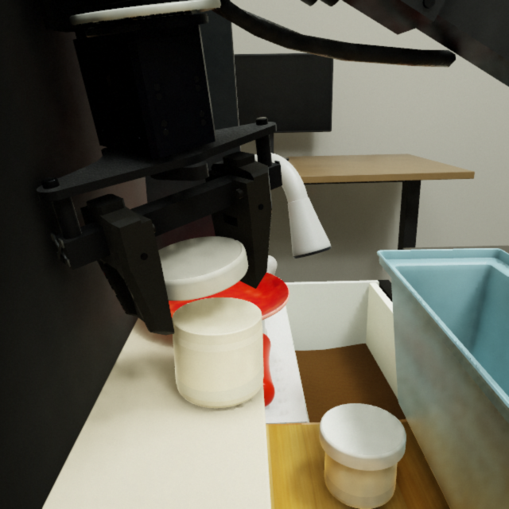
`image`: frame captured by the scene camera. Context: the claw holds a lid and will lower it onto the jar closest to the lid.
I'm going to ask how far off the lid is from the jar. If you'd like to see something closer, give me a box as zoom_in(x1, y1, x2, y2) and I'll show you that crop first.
zoom_in(90, 180, 320, 410)
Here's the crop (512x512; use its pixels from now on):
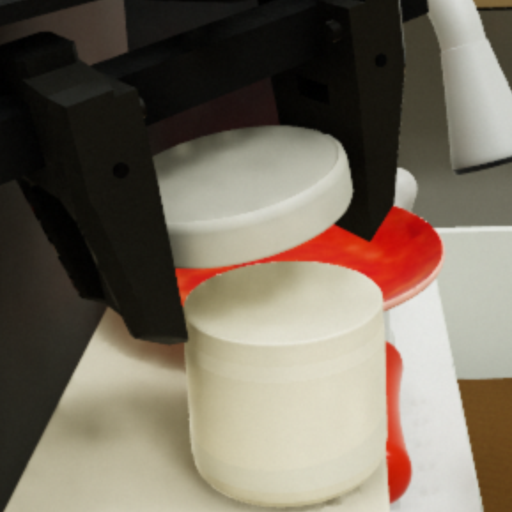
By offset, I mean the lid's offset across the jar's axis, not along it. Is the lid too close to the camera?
No.
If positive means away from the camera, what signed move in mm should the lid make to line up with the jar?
-2 mm
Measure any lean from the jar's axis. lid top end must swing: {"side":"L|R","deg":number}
{"side":"R","deg":9}
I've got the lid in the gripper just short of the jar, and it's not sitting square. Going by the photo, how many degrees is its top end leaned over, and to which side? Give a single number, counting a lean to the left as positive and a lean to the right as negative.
9°
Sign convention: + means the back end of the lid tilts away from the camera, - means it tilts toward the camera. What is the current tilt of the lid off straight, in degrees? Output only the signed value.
-6
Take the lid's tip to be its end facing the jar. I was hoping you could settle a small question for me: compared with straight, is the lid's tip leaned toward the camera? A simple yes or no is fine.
No
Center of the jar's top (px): (283, 298)
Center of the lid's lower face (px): (238, 210)
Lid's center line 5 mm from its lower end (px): (233, 187)
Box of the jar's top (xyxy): [181, 260, 382, 342]
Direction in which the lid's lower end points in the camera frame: [0.16, 0.90, 0.40]
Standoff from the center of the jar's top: 18 mm
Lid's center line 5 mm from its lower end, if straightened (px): (237, 186)
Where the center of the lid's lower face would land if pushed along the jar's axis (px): (243, 296)
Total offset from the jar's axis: 8 mm
